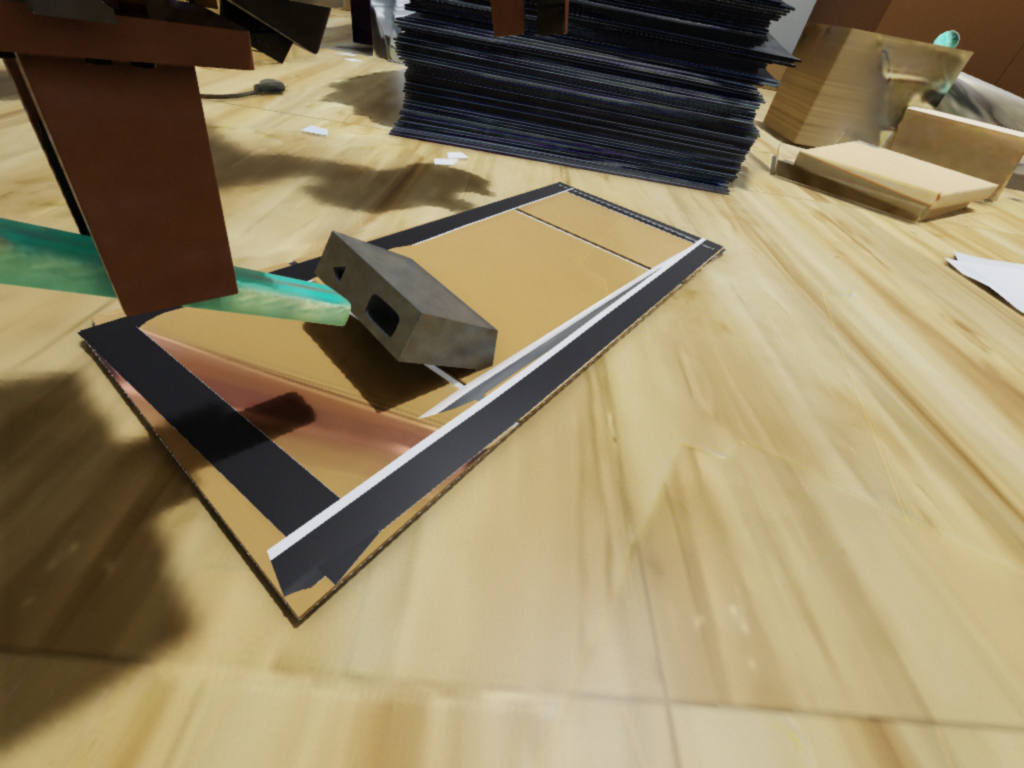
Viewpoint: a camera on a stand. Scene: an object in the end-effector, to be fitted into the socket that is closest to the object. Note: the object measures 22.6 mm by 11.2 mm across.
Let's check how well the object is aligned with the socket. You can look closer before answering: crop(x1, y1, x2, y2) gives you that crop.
crop(210, 170, 490, 450)
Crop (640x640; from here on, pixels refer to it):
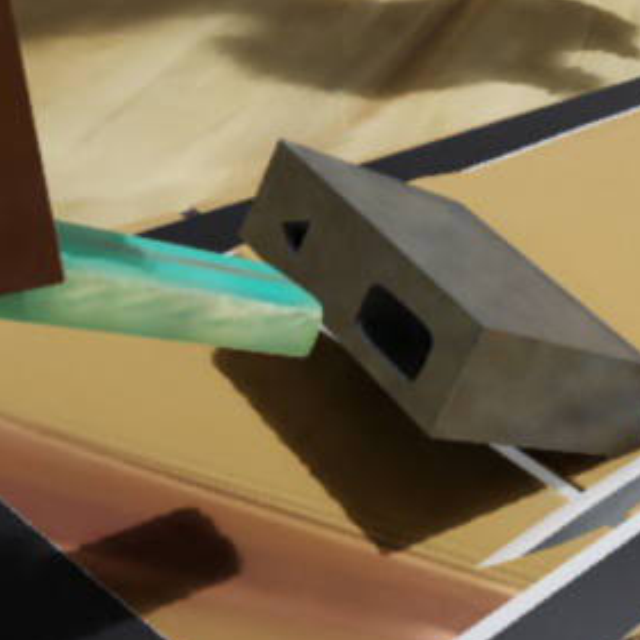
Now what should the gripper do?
Twist the object 6° clockwise, as seen from its back end. Then slide it straight in.
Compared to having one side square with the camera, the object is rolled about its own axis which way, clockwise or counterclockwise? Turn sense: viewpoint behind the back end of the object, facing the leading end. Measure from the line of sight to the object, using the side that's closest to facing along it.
Clockwise
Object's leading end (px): (289, 310)
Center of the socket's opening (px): (392, 332)
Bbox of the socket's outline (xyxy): [354, 284, 432, 382]
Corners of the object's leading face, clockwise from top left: (266, 258), (333, 307), (313, 363), (248, 312)
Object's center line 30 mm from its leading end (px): (119, 281)
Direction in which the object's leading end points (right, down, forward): [0.54, 0.00, 0.84]
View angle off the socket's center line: 51°
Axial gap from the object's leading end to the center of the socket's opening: 23.4 mm
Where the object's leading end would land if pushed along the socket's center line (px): (393, 331)
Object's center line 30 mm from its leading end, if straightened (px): (117, 275)
